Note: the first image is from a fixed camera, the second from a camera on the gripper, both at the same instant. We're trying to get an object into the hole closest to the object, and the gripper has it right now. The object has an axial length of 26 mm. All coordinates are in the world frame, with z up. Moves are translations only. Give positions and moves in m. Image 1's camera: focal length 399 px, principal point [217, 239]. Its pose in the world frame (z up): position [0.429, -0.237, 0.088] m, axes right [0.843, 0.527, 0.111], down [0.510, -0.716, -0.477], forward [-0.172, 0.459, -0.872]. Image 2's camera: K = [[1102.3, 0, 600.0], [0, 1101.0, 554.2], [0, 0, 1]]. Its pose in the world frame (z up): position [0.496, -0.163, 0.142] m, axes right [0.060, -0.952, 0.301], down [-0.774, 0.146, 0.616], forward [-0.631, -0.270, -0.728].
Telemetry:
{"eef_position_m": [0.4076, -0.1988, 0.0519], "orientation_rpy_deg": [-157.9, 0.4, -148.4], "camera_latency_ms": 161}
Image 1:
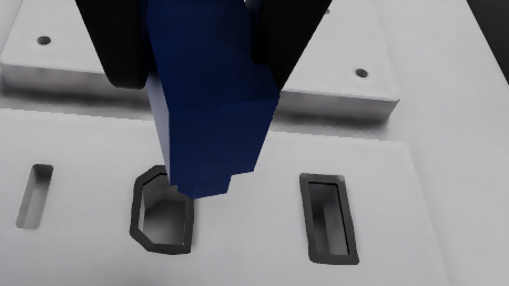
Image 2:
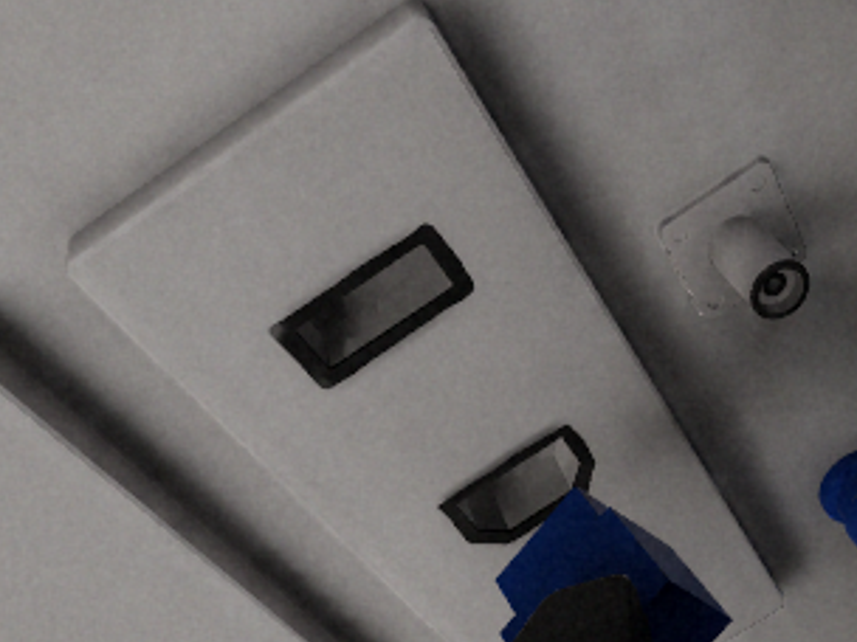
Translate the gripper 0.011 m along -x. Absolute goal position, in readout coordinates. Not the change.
[0.3966, -0.1988, 0.0519]
